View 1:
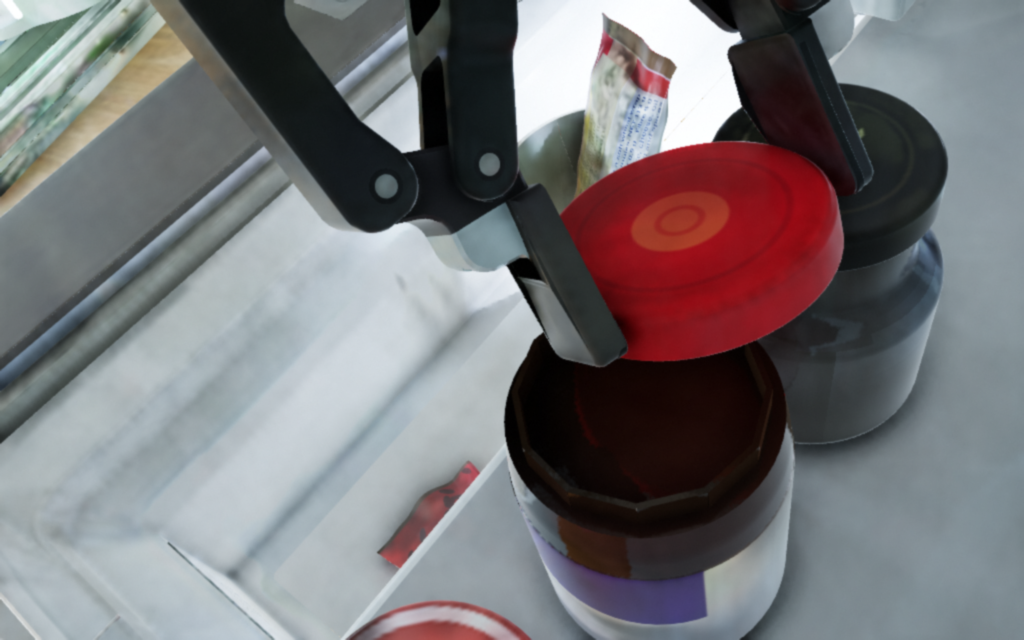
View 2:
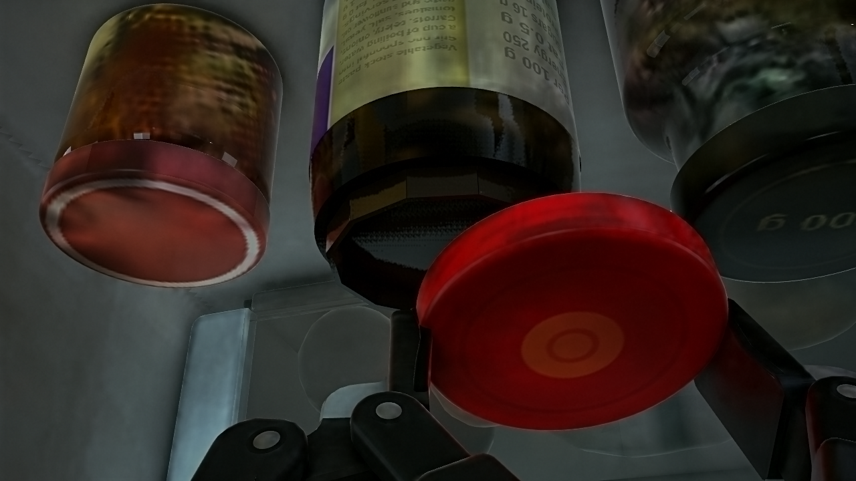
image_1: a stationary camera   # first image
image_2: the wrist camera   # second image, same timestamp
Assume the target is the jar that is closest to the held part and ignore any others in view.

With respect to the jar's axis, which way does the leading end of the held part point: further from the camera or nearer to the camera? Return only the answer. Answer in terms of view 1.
Nearer
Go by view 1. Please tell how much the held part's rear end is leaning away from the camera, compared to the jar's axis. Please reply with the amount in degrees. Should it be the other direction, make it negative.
13
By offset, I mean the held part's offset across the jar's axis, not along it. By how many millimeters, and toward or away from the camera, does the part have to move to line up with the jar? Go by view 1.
22 mm toward the camera.
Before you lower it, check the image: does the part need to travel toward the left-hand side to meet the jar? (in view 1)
Yes
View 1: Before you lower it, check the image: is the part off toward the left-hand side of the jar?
No
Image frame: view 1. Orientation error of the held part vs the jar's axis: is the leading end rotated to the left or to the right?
Right
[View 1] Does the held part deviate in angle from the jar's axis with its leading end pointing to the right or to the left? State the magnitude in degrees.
Right, 9°
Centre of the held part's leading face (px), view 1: (690,260)
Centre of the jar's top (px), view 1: (638,390)
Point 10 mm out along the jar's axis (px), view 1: (634,364)
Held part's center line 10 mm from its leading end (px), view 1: (680,224)
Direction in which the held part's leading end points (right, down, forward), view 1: [0.33, 0.74, 0.59]
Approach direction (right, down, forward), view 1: [0.18, 0.60, 0.78]
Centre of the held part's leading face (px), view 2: (563,306)
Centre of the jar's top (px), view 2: (447,264)
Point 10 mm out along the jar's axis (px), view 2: (448,301)
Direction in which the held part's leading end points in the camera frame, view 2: [-0.03, -0.67, 0.74]
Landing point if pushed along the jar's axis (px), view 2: (555,242)
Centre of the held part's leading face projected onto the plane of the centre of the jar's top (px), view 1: (692,306)
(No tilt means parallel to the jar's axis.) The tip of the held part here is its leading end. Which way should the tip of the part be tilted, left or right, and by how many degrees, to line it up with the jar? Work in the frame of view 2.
Right, 3 degrees
